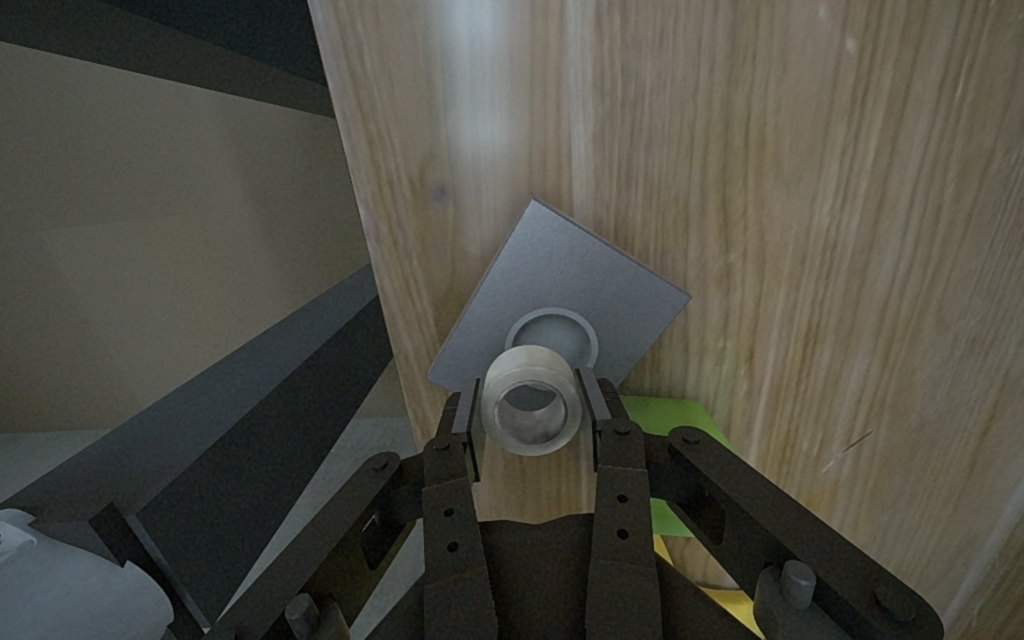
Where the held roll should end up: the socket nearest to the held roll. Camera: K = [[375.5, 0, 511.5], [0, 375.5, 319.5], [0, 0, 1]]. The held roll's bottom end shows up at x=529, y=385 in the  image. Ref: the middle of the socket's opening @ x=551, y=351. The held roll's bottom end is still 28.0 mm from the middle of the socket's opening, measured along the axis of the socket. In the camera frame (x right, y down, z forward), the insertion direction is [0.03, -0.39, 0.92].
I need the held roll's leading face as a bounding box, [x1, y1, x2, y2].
[485, 344, 574, 424]
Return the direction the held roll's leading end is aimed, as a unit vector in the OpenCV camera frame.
[0.02, -0.31, 0.95]
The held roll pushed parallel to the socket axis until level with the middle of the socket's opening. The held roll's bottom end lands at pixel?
x=528, y=355
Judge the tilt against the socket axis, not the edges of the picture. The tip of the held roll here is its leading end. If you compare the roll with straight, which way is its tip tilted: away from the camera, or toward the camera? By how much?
Away from the camera, 4 degrees
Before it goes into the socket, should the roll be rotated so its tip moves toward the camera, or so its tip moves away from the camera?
It should be rotated so its tip moves toward the camera.
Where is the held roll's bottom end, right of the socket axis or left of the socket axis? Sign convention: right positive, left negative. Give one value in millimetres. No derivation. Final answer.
-12
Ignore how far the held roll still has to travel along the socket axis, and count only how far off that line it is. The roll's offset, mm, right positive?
-12 mm
